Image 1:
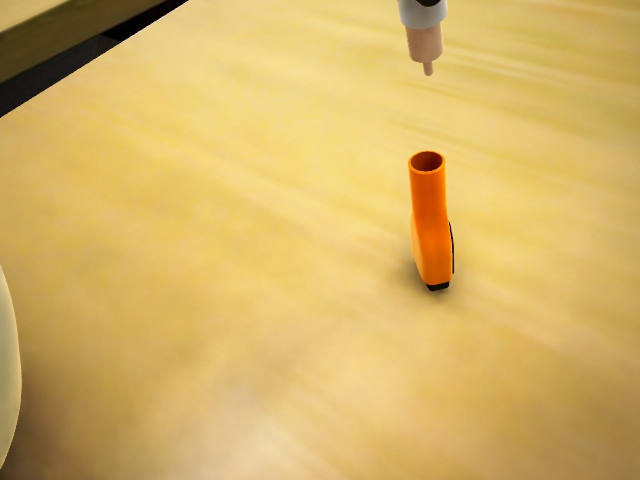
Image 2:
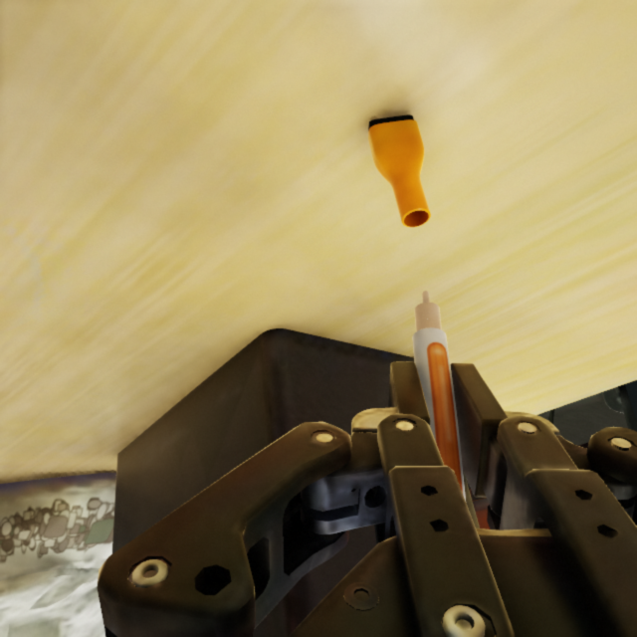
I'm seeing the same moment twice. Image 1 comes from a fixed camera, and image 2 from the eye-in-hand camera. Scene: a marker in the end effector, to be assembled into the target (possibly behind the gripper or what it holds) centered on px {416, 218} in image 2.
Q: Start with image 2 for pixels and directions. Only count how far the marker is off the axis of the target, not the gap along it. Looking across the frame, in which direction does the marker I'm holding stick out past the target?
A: To the left.
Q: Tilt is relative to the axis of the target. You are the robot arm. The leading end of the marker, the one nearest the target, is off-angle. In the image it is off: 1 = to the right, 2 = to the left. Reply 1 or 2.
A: 1
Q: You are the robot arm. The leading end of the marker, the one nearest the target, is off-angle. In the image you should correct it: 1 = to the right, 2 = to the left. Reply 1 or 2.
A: 2
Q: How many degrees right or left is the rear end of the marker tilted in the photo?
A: 7.4° left.
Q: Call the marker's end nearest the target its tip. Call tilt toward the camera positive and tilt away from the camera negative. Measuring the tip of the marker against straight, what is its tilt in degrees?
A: -8.8°
